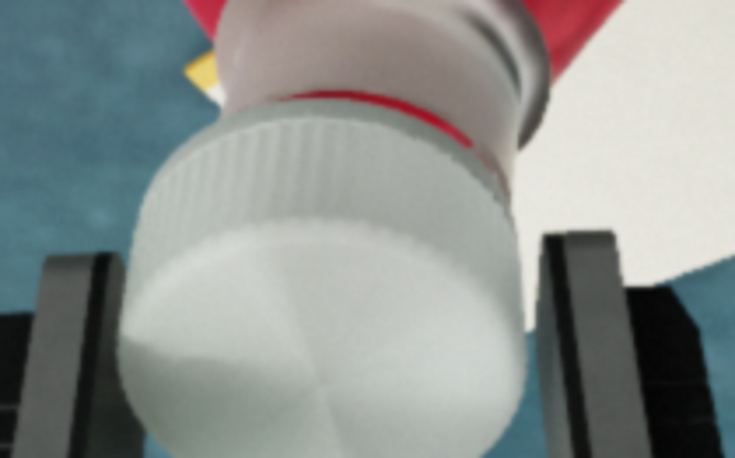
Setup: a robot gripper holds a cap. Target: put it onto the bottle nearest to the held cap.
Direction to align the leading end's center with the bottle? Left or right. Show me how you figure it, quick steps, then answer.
Leading end at (327, 253), bottle at (357, 198)
Gap along the axis ≈ 8.9 mm
Pushed straight on, it lands at (339, 193)
Its miss has a component of 18.6 px left
Scale that way ≈ 8.98 px/mm
Offset = 18.6 / 8.98 = 2.1 mm
Answer: Right
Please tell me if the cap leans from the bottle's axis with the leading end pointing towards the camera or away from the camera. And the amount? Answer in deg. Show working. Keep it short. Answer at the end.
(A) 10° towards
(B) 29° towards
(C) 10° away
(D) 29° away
If it were straight, the cap would be seen about 51° from end-on
It's seen about 41° from end-on
Its tail end leans 51 - 41 = 10° towards the camera, so its leading end points away from the camera
Answer: C
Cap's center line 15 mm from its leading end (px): (324, 353)
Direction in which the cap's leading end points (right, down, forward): [0.02, -0.66, 0.75]
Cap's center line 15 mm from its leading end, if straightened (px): (306, 367)
